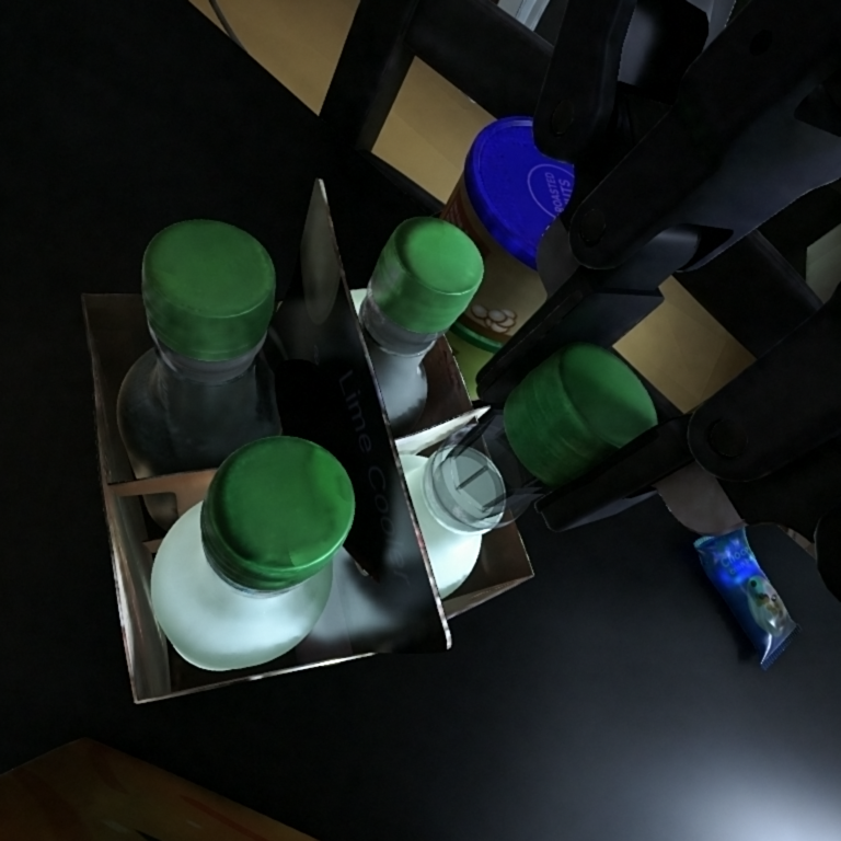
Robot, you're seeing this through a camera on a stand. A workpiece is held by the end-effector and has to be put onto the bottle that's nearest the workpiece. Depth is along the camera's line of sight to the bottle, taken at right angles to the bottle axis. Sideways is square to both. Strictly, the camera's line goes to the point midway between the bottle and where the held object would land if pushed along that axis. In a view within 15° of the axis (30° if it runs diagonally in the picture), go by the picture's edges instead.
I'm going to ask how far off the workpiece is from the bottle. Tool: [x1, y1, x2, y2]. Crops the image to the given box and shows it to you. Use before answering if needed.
[450, 350, 660, 560]
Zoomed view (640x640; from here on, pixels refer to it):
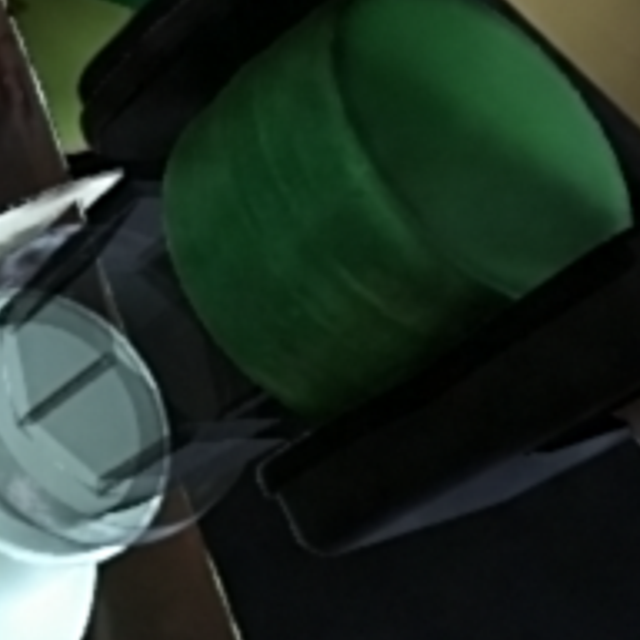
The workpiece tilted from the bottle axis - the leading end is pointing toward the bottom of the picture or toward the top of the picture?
down
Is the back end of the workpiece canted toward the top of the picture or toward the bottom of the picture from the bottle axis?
up
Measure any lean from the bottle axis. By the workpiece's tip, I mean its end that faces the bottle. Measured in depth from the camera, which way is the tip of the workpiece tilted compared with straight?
Toward the camera
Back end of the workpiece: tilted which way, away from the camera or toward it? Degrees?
Away from the camera, 9°
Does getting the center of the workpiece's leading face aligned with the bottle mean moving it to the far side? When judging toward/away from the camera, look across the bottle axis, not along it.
no
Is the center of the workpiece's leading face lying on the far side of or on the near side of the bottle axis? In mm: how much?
4 mm to the far side
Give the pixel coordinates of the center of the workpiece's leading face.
[306, 268]
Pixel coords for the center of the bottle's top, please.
[209, 306]
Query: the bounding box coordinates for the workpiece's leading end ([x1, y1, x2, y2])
[153, 113, 451, 440]
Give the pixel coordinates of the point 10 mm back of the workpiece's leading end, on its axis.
[403, 192]
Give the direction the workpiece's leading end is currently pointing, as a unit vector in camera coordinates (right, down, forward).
[-0.45, 0.51, 0.73]
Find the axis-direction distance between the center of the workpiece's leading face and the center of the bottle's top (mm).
6
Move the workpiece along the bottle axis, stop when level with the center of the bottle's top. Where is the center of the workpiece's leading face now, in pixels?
[256, 302]
